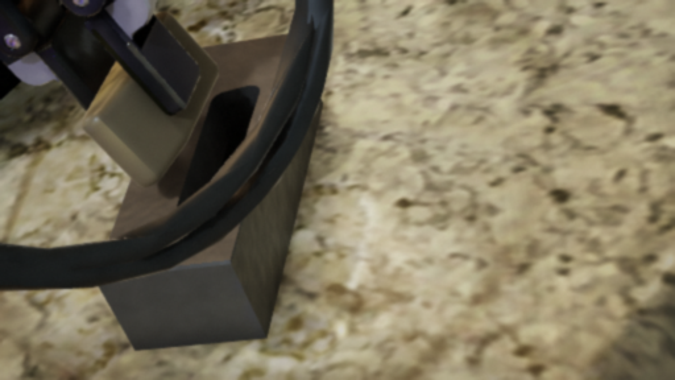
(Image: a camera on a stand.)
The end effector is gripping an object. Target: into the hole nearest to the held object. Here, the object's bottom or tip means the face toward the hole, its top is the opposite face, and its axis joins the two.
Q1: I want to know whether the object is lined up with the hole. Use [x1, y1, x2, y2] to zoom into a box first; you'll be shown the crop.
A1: [80, 0, 360, 280]
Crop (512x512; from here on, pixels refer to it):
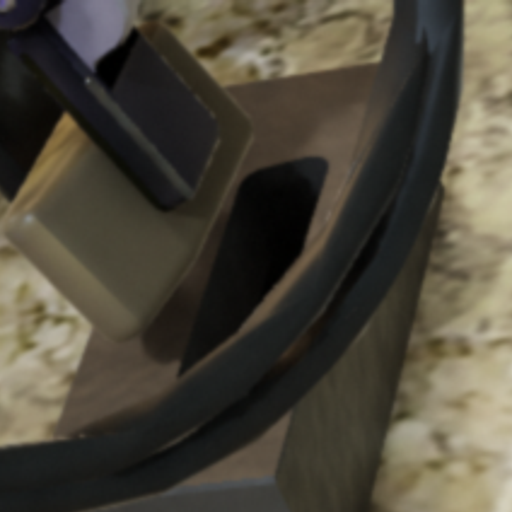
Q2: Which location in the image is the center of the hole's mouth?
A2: (255, 268)
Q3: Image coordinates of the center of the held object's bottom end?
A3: (191, 235)
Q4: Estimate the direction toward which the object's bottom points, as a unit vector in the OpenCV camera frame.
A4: [0.60, 0.69, 0.41]
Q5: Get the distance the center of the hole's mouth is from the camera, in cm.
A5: 45.6 cm
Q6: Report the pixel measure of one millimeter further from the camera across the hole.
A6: 3.5
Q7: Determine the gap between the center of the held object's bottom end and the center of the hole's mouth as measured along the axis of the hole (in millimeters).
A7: 11.1 mm
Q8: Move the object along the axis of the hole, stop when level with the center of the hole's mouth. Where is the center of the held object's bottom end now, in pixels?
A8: (215, 286)
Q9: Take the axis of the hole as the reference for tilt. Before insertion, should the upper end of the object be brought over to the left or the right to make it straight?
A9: right
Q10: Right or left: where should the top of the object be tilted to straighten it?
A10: right
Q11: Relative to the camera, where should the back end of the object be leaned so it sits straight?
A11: Toward the camera
